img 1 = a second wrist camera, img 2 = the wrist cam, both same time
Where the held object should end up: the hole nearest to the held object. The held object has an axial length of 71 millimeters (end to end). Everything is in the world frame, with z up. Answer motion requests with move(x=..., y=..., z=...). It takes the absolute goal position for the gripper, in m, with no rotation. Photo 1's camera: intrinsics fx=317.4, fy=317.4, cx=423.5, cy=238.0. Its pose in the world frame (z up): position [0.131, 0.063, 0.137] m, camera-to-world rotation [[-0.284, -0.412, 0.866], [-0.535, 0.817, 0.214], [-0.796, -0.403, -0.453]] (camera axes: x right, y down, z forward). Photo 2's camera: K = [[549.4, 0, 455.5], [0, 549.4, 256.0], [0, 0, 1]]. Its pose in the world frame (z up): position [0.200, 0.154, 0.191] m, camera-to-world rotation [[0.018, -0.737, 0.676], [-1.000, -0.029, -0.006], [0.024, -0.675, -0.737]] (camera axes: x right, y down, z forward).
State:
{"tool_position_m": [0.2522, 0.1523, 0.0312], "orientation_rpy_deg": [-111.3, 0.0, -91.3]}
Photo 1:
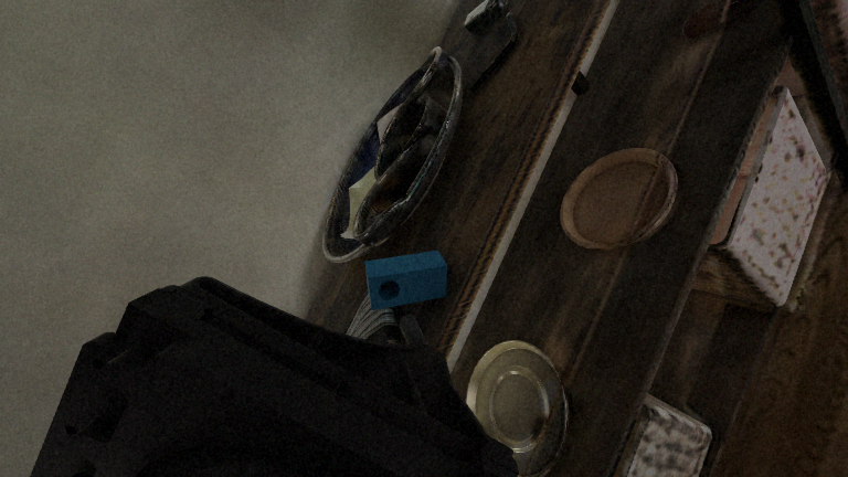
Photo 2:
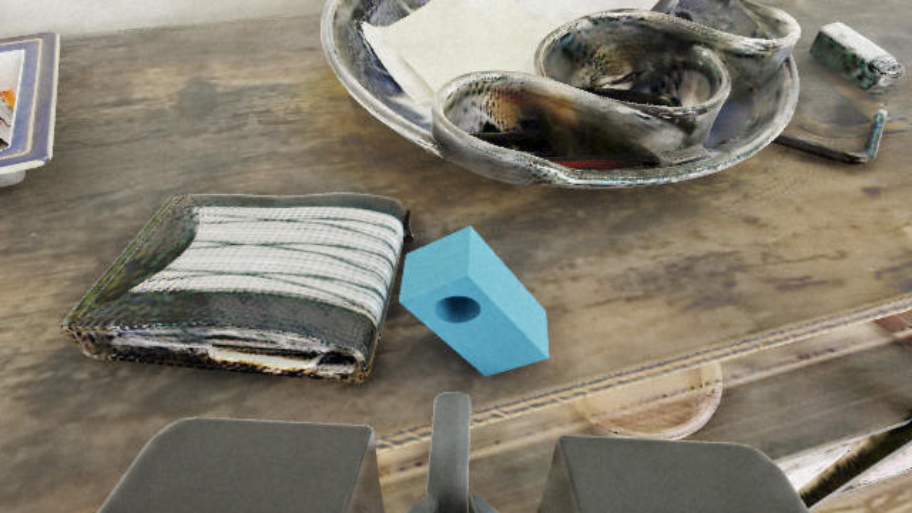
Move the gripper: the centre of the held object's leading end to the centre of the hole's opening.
move(x=0.2804, y=0.1516, z=0.0379)
